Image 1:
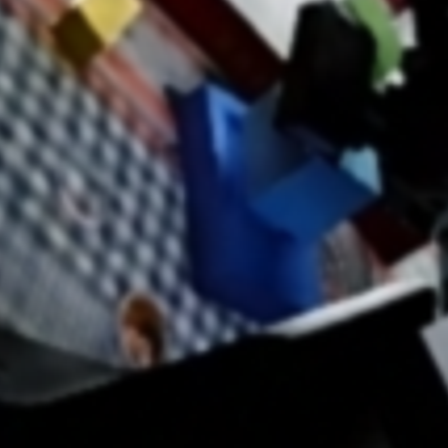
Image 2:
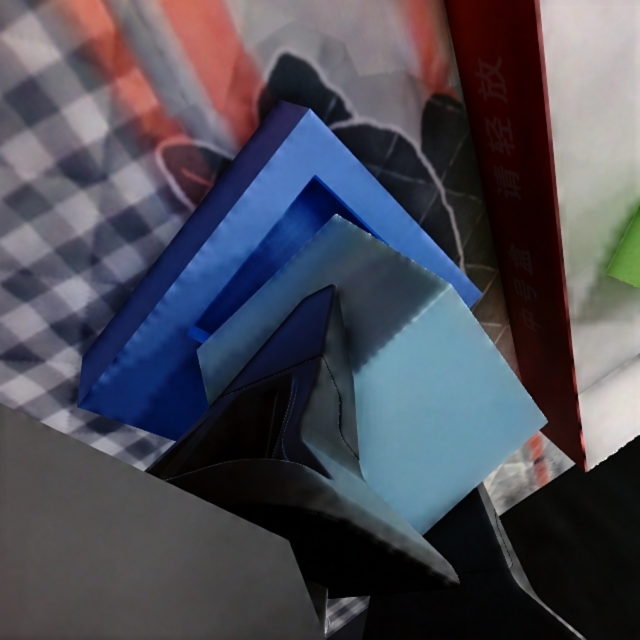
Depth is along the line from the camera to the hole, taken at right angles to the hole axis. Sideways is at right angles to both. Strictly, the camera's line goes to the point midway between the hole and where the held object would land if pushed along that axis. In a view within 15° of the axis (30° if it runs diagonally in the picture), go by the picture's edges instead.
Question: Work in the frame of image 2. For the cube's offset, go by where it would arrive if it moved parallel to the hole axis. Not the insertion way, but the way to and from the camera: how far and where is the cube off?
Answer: 6.0 mm too far from the camera
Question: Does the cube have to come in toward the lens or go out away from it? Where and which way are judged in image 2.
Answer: in
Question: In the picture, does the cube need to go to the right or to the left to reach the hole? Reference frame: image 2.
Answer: It needs to go to the right.
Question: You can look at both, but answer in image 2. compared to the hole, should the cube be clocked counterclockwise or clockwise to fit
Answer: counterclockwise
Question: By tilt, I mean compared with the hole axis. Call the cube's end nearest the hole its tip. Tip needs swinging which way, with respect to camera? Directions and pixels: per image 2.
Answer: Toward the camera.
